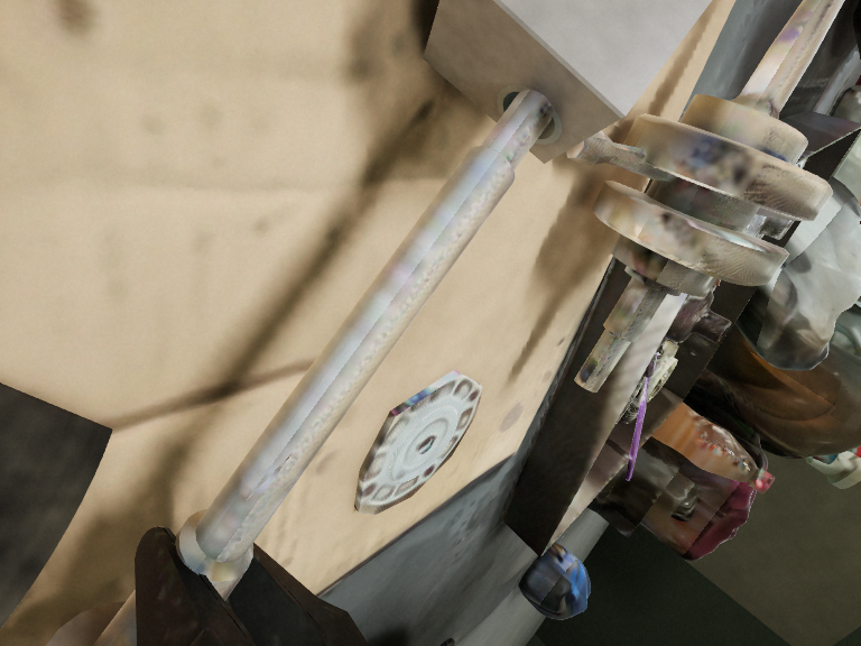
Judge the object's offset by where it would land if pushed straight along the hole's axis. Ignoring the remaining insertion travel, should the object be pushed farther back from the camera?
Yes.

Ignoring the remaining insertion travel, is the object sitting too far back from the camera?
No.

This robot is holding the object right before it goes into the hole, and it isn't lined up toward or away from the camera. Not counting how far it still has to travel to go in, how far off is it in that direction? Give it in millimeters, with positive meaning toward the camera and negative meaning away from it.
+7.0 mm
